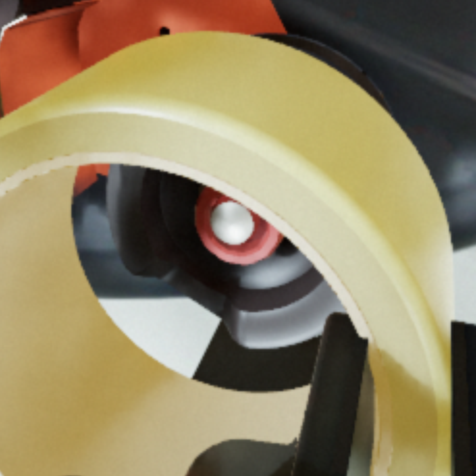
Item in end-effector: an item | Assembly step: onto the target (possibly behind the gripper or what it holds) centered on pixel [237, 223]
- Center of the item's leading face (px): (223, 241)
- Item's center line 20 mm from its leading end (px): (195, 288)
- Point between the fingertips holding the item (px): (411, 375)
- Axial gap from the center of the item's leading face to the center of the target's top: 18.6 mm
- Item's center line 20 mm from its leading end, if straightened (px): (198, 281)
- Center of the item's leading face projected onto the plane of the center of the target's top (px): (242, 211)

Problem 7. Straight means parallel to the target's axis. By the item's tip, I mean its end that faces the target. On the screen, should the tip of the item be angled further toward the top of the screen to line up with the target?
No

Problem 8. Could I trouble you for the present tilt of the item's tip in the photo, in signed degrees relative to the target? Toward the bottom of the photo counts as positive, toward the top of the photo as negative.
-4.8°

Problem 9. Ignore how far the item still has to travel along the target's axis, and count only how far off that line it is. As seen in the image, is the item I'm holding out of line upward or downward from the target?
upward

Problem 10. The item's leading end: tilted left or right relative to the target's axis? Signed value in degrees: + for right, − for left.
1.7

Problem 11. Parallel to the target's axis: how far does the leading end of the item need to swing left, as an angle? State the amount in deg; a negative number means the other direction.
1.7

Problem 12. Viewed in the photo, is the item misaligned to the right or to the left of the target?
Right

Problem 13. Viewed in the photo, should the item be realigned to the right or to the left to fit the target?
Left
